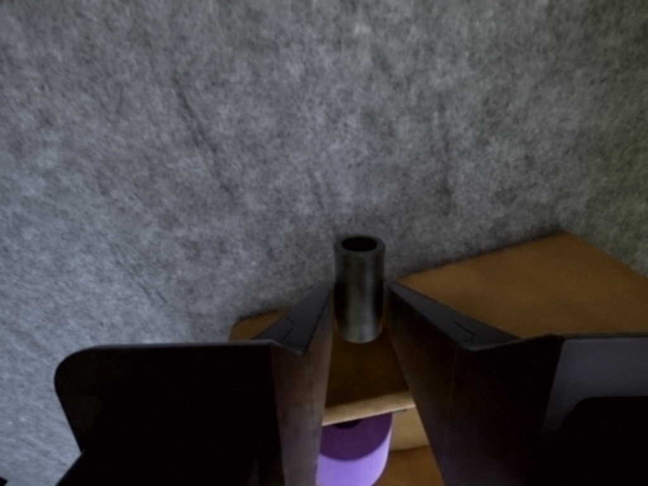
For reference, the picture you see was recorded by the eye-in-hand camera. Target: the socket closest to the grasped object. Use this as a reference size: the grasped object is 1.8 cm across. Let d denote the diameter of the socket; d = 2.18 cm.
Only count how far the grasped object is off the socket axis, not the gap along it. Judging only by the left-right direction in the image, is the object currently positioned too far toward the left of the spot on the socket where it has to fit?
No
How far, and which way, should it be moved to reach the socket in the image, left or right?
6 mm left
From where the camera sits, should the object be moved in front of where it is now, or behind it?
behind
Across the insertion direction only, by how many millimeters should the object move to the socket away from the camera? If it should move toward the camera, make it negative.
+2 mm
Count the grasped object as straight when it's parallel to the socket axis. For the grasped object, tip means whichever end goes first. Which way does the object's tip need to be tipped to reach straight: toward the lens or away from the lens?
Away from the lens, by 5°.
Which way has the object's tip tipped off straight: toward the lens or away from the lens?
Toward the lens, by 5°.
